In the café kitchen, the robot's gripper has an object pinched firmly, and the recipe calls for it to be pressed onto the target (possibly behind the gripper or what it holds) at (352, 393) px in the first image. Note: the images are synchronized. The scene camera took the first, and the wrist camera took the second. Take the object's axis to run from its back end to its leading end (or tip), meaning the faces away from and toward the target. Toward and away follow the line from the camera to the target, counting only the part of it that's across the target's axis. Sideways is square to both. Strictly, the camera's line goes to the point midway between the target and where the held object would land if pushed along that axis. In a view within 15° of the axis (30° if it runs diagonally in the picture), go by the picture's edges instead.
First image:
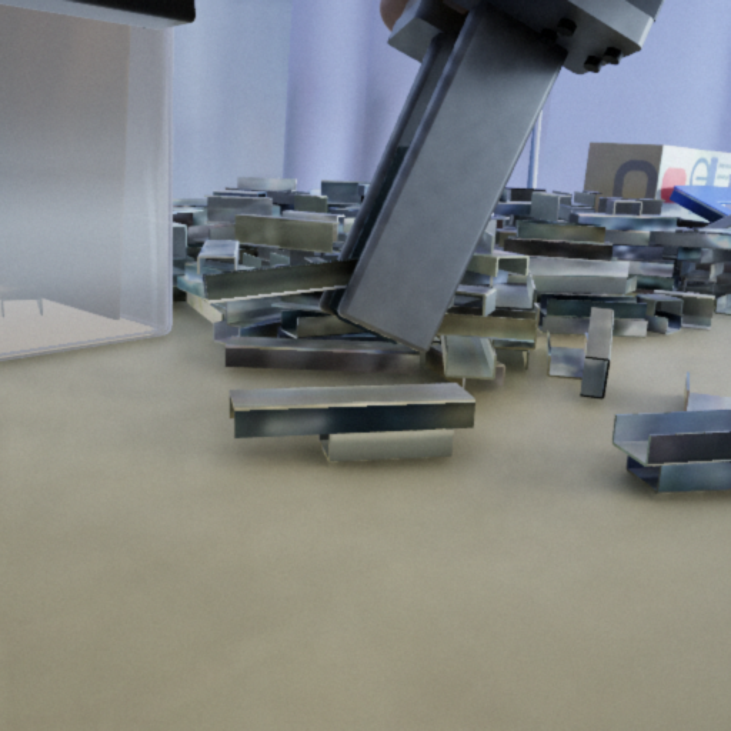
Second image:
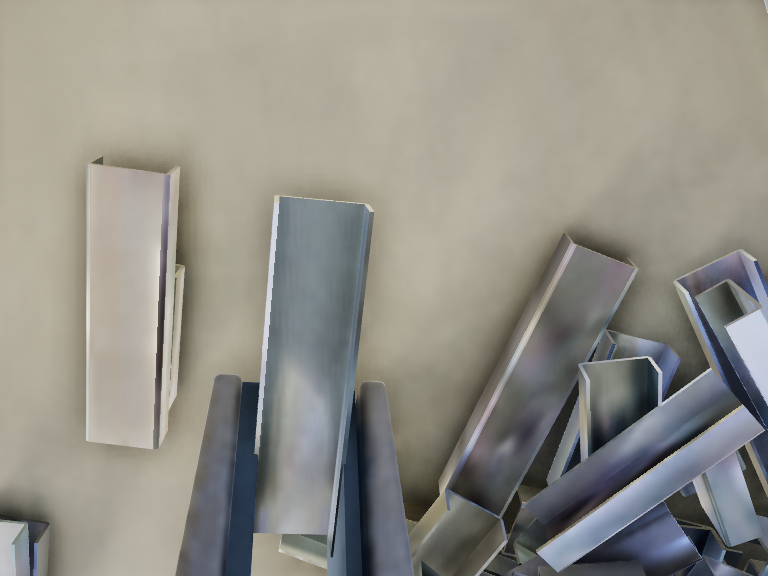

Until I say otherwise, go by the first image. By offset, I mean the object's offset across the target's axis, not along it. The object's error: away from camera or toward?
Away from the camera.
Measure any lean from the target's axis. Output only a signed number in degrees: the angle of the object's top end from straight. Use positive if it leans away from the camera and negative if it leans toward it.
6
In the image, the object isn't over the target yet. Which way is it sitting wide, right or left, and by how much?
Left, 8 mm
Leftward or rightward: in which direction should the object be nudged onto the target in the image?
Rightward
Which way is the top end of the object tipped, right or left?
It's tipped left.
